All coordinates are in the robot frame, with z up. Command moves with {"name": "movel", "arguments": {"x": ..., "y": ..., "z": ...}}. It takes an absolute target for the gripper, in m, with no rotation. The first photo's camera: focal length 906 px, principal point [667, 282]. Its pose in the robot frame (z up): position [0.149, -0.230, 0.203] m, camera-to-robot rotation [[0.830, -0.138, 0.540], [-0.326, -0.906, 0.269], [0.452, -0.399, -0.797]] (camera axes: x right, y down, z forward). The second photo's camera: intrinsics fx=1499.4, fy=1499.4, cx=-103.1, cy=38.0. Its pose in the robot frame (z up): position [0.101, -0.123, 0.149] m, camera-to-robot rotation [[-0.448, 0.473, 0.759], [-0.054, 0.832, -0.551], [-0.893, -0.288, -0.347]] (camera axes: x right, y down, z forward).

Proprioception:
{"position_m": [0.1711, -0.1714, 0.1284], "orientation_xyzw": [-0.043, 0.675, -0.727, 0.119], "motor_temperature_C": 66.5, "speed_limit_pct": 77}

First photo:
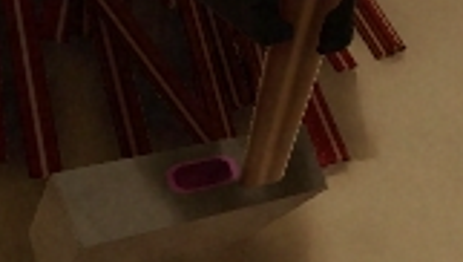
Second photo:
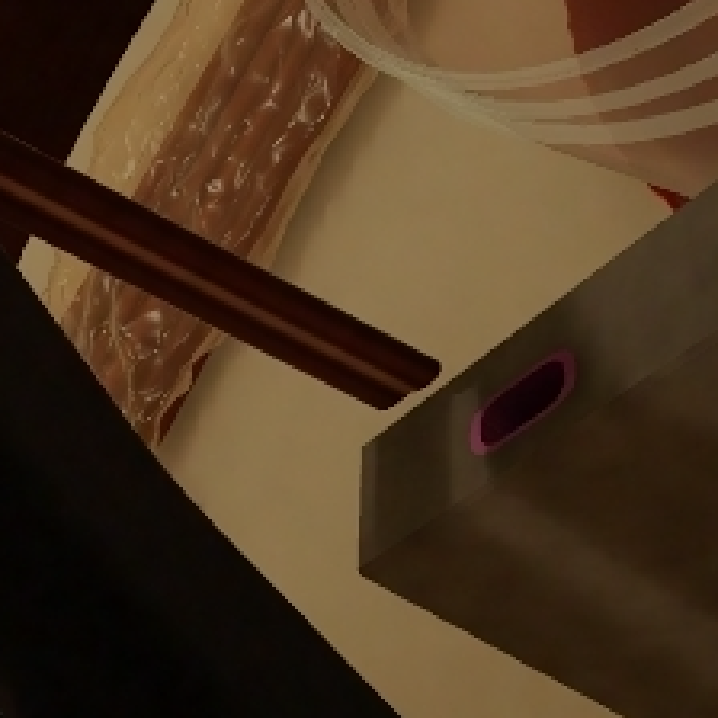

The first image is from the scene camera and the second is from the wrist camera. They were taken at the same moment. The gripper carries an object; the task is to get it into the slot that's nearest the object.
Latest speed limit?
77%
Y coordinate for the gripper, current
-0.1714 m
